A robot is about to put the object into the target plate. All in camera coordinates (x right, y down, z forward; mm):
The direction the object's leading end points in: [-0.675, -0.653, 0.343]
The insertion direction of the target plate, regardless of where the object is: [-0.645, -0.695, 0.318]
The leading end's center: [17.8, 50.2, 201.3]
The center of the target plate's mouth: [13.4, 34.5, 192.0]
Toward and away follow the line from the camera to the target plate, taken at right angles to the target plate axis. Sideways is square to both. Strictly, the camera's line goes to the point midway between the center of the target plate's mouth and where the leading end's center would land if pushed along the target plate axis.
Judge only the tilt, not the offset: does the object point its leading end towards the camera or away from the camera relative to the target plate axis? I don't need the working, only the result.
away
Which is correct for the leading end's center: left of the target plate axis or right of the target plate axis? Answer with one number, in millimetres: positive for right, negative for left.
-6
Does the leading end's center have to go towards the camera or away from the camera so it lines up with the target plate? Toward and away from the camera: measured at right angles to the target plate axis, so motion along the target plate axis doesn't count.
towards
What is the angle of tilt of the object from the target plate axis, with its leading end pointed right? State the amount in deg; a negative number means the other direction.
-3
